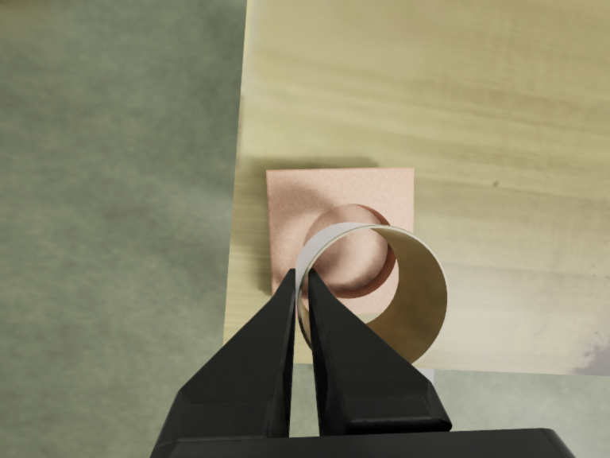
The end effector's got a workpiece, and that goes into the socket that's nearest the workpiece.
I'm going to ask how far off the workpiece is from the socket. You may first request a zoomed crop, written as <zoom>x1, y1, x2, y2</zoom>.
<zoom>190, 150, 440, 400</zoom>
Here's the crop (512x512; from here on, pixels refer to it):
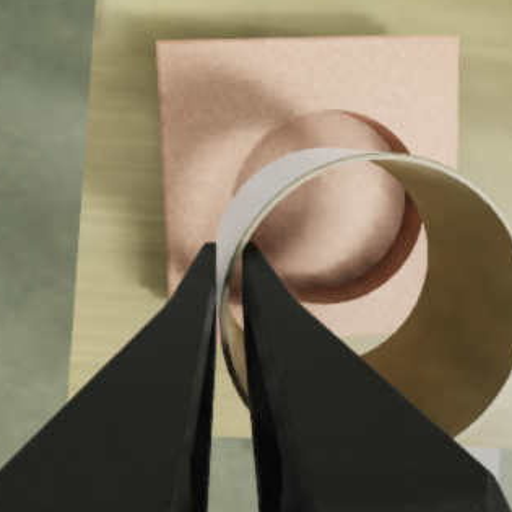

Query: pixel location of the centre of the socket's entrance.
[329, 208]

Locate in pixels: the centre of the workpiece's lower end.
[324, 259]

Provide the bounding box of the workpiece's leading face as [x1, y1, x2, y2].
[213, 147, 431, 367]

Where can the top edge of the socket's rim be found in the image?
[331, 109]

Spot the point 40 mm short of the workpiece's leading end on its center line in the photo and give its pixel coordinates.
[368, 302]

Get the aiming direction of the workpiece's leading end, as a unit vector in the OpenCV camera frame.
[-0.08, -0.06, 1.00]

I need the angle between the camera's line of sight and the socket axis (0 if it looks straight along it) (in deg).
20 deg

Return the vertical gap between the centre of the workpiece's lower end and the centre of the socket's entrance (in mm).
23.2 mm

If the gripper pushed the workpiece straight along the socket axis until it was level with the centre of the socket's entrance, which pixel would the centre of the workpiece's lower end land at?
[308, 241]

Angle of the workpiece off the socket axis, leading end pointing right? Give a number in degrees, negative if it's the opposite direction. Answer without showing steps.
0

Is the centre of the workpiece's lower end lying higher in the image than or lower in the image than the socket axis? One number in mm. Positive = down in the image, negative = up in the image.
13.5

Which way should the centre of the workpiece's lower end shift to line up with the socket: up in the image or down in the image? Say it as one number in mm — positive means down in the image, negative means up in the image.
-13.5

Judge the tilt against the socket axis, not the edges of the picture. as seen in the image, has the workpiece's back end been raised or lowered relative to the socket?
it's been raised.

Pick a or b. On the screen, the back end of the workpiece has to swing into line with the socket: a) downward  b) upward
a
